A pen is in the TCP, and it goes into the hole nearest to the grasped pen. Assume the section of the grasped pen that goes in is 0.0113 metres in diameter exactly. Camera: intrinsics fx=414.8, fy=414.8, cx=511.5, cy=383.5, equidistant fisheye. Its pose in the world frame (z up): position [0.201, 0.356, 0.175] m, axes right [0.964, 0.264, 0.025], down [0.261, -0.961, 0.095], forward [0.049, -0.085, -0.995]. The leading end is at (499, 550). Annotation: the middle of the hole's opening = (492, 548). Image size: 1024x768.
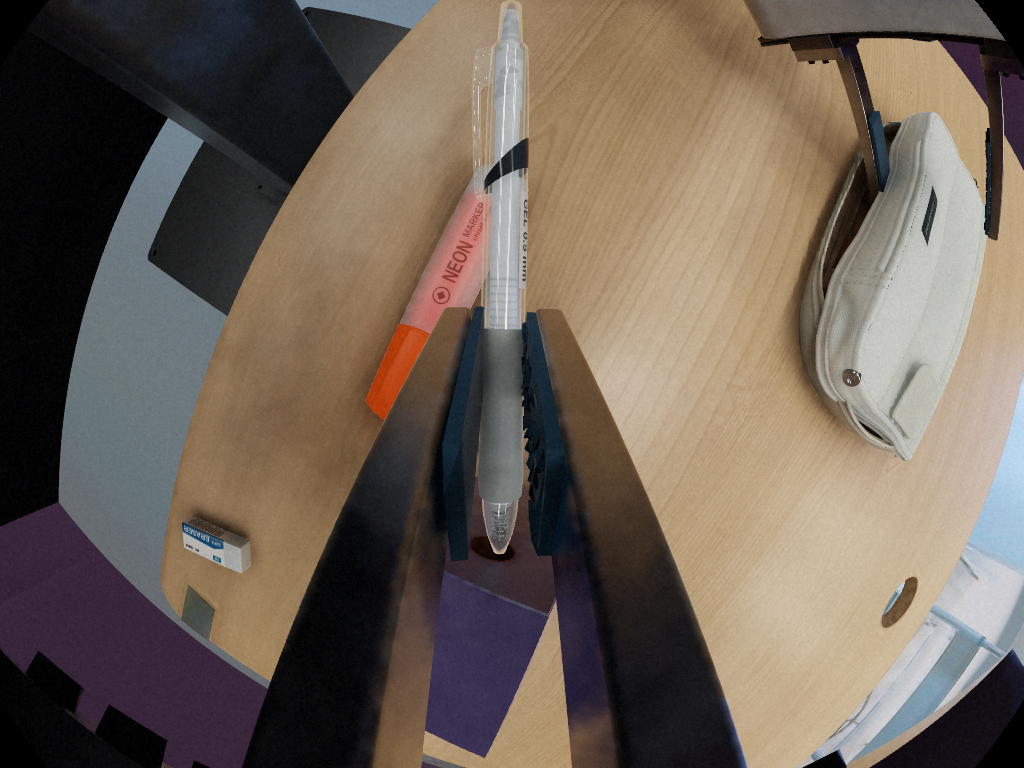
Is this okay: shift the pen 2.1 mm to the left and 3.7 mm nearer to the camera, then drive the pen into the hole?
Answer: No. That move goes the wrong way. Swing the pen's rear end 13° to the right and 8° further from the camera, pivoting on its leading end. Move the pen 2.1 mm to the left and 3.7 mm further from the camera. Then guide it straight in.
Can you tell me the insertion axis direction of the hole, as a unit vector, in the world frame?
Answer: [0.00, -1.00, 0.00]
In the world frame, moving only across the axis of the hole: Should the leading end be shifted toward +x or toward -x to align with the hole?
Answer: -x
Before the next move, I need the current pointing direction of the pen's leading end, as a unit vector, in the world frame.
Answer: [0.25, -0.96, -0.11]
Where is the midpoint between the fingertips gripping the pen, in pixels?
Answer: (502, 348)
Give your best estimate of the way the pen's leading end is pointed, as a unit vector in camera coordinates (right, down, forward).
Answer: [-0.02, 0.98, 0.20]
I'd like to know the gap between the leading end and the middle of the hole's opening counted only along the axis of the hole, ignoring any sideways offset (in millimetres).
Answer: 1.8 mm
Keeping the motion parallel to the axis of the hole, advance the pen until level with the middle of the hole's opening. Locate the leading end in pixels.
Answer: (497, 556)
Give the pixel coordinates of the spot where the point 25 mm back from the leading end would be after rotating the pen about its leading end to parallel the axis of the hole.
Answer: (524, 466)
